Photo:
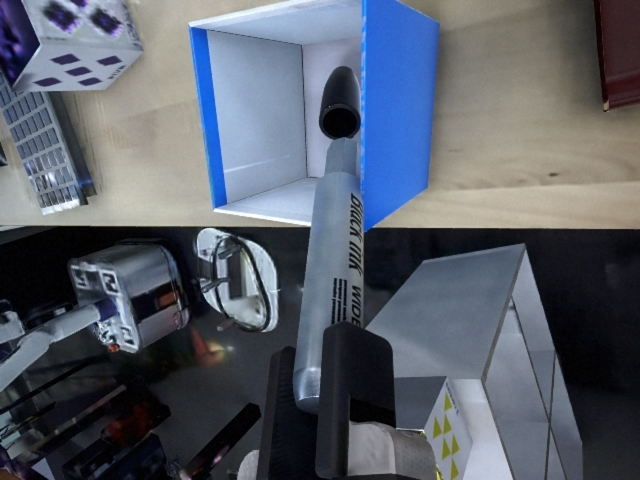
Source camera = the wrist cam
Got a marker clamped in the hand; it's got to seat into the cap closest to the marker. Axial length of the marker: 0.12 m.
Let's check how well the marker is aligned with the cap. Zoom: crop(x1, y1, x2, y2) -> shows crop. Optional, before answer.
crop(260, 70, 450, 260)
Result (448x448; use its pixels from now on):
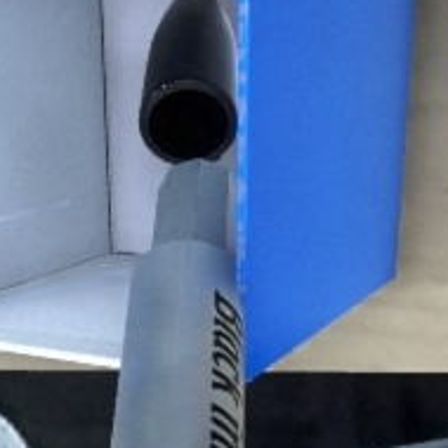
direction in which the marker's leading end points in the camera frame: [0.08, -0.76, 0.64]
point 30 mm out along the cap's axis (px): (181, 210)
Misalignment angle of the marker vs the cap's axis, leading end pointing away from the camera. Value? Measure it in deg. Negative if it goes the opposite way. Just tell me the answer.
0
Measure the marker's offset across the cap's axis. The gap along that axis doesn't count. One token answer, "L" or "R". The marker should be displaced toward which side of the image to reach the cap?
L
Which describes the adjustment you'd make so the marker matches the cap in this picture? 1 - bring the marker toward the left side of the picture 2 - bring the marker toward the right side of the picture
1
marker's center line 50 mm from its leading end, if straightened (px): (187, 372)
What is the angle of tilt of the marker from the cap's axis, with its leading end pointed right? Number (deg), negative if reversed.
0
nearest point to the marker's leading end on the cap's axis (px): (183, 188)
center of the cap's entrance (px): (188, 125)
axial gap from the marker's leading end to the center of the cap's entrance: 23 mm
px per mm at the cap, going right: 4.5
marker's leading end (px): (198, 191)
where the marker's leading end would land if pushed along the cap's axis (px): (201, 128)
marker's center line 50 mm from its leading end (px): (187, 371)
